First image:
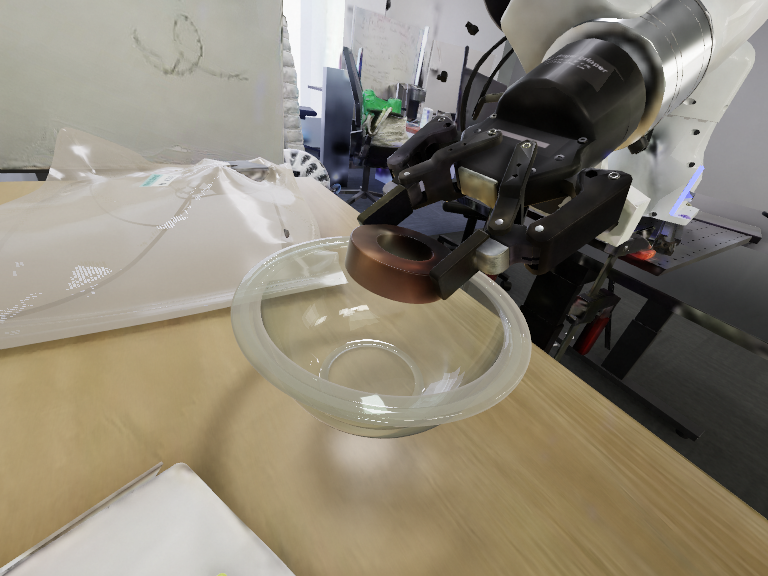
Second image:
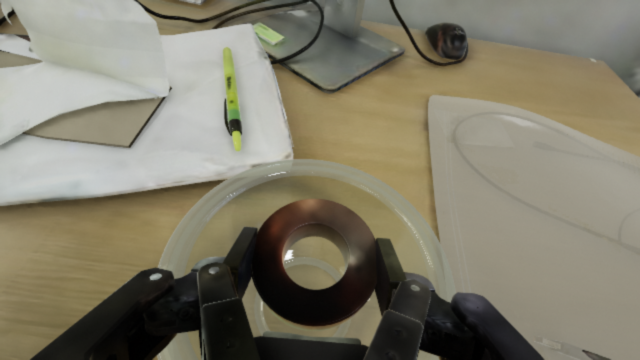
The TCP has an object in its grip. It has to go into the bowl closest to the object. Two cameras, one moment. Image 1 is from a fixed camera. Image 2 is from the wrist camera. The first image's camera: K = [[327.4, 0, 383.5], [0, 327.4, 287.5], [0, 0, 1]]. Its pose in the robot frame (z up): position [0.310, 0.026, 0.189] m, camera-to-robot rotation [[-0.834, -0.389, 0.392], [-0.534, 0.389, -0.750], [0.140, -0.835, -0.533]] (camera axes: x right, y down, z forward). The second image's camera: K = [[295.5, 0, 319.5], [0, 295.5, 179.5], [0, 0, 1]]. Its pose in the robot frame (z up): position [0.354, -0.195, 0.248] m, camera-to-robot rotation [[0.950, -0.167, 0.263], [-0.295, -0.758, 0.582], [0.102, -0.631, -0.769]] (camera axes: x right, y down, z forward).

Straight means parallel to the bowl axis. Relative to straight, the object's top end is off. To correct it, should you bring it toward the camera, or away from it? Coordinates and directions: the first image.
toward
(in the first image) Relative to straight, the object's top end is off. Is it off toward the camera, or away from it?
away
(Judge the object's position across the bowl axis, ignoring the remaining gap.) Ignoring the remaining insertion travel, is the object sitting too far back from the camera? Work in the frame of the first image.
Yes.
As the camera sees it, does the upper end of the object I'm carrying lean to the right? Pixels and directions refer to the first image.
Yes
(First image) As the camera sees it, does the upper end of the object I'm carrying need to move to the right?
No
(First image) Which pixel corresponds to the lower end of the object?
[396, 273]
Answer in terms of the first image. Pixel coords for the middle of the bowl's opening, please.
[386, 294]
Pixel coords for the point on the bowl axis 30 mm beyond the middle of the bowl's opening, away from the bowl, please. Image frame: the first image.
[393, 251]
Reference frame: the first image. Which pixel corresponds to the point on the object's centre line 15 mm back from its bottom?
[403, 252]
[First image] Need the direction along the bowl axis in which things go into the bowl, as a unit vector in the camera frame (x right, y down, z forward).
[-0.14, 0.83, 0.53]
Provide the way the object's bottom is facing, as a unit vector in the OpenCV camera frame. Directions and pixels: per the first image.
[-0.24, 0.83, 0.49]
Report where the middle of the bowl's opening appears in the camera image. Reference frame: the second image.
[311, 264]
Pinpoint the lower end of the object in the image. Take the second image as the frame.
[314, 265]
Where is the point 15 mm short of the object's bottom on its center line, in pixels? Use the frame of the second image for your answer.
[315, 256]
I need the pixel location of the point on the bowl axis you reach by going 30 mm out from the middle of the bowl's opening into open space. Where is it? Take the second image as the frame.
[316, 241]
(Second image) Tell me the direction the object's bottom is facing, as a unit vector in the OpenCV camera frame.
[-0.06, 0.55, 0.83]
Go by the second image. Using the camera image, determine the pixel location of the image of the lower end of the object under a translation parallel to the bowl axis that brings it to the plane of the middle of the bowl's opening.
[312, 274]
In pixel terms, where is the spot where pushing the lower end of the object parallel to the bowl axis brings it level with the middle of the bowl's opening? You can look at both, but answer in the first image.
[393, 291]
